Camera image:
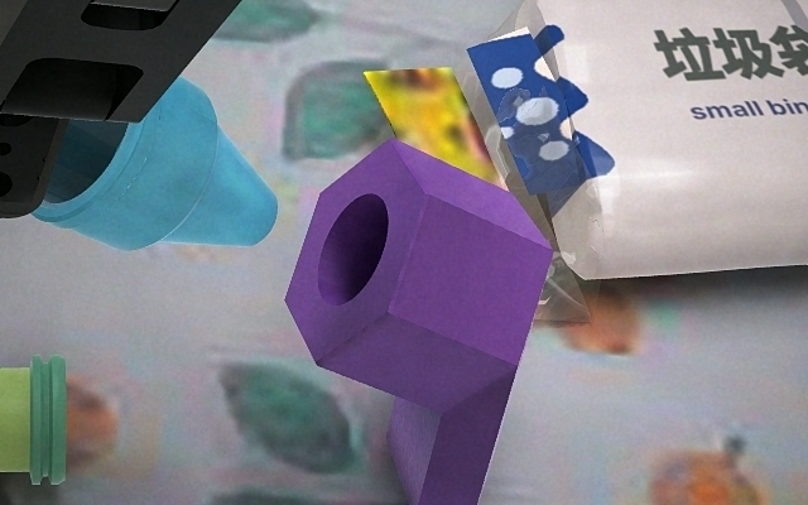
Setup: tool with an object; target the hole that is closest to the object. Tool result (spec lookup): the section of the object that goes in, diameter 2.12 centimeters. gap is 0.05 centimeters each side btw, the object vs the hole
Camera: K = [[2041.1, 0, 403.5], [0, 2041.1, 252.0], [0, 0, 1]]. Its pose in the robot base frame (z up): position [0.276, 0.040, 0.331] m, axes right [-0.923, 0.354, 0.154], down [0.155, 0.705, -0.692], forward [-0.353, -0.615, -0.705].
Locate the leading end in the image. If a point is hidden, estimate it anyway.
(258, 219)

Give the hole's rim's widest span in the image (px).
119 px

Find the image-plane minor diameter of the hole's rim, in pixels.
58 px

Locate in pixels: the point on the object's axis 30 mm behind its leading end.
(134, 156)

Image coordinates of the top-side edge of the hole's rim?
(375, 194)

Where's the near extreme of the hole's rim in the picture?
(379, 260)

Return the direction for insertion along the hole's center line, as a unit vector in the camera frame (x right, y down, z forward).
[0.79, 0.34, 0.51]

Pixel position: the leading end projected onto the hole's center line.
(256, 208)

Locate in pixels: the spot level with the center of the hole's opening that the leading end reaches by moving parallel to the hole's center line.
(354, 259)

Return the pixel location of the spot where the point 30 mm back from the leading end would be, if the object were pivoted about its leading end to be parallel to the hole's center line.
(114, 158)

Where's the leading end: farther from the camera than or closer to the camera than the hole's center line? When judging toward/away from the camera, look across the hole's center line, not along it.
Closer

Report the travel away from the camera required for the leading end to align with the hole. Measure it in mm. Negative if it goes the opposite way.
2

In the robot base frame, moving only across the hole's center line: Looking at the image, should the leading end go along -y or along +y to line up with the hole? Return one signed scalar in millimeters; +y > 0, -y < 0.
-3

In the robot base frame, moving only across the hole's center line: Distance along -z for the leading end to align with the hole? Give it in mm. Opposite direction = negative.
0

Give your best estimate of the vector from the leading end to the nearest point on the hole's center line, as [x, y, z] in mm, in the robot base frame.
[-0.6, -2.8, -0.2]

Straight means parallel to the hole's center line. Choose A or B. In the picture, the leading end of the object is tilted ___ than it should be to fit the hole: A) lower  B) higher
A

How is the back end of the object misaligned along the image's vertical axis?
Tilted up

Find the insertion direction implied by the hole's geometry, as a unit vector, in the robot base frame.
[-0.86, 0.21, -0.47]

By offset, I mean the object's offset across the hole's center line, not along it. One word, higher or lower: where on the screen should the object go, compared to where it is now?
higher

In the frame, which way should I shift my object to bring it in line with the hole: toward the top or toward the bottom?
top

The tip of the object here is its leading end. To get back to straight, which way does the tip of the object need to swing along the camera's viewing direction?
Toward the camera

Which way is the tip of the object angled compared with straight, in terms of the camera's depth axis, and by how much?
Away from the camera, 11.5°

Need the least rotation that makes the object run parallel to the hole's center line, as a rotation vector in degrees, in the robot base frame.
[6, 9, -6]
